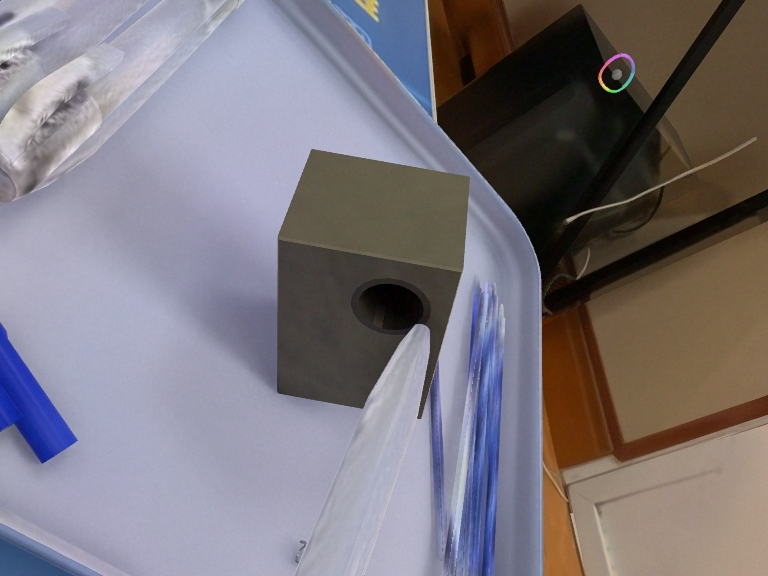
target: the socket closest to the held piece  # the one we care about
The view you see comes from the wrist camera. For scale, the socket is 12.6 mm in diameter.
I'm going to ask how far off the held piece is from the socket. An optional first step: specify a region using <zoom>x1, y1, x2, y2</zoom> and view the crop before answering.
<zoom>270, 250, 560, 540</zoom>
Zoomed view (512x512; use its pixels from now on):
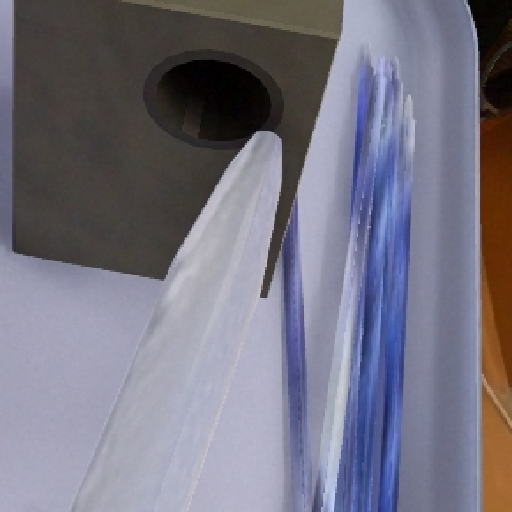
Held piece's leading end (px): (268, 139)
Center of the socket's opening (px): (213, 101)
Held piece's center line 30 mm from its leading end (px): (176, 384)
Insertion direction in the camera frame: [0.13, -0.69, 0.71]
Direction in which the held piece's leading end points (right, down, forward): [0.32, -0.73, 0.60]
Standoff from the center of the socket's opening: 1 mm
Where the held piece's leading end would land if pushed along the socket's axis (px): (268, 135)

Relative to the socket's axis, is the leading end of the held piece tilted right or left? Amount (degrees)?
Right, 11 degrees

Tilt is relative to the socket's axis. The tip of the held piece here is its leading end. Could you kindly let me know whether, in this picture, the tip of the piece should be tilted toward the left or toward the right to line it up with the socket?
The tip should be tilted toward the left.

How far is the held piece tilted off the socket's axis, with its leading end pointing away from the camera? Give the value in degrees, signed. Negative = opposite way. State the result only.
-7

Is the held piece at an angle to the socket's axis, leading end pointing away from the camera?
No

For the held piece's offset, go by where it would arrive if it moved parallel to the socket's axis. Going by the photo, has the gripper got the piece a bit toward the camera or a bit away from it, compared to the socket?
A bit away from the camera, 4 mm.

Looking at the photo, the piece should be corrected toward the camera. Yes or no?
Yes
